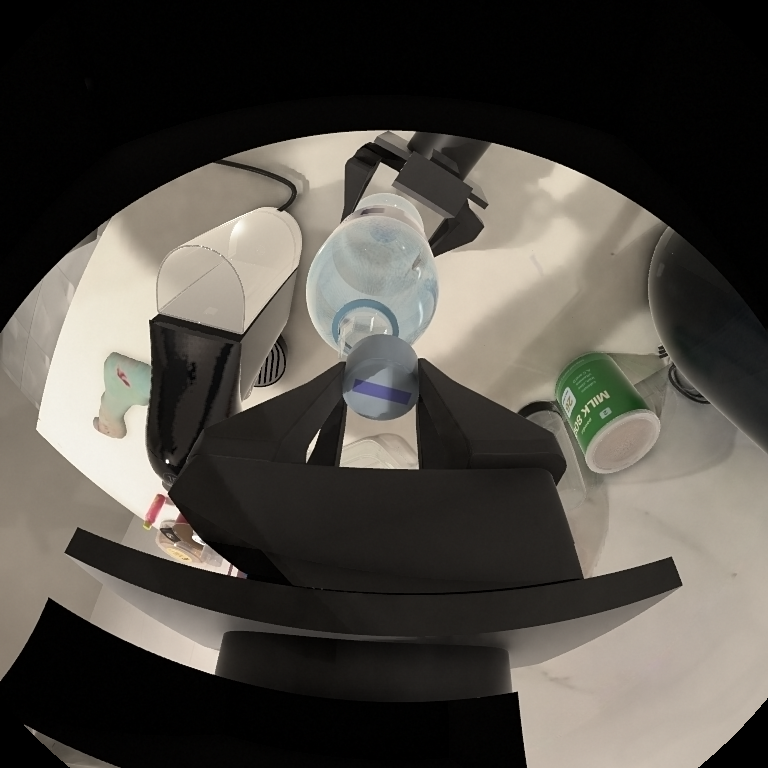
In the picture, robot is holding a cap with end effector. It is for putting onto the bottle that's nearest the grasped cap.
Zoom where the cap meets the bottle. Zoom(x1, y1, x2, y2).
zoom(310, 300, 470, 460)
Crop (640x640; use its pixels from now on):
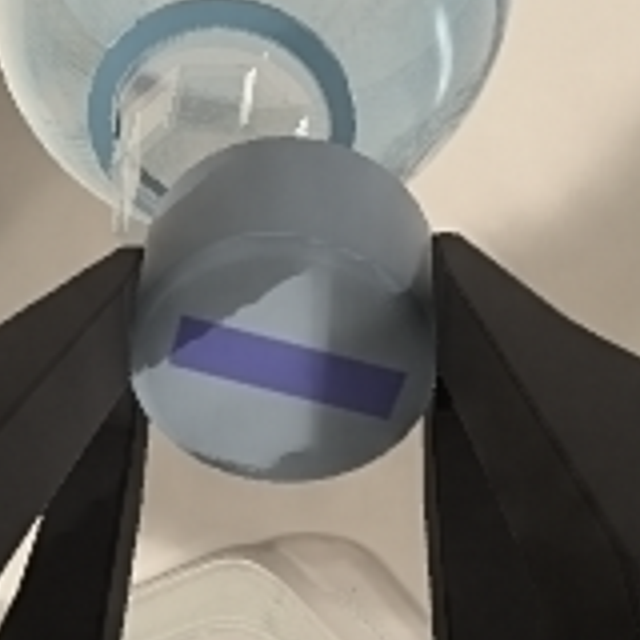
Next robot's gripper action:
Move the cap 9.4 mm left and 5.1 mm to the far side. Then push it straight on.
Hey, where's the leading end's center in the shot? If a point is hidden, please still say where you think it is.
(289, 265)
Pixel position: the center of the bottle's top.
(205, 205)
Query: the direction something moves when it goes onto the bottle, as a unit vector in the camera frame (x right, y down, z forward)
[0.04, -0.60, 0.80]
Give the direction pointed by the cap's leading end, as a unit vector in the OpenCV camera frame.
[0.04, -0.58, 0.81]
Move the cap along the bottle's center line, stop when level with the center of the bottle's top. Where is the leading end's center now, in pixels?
(296, 177)
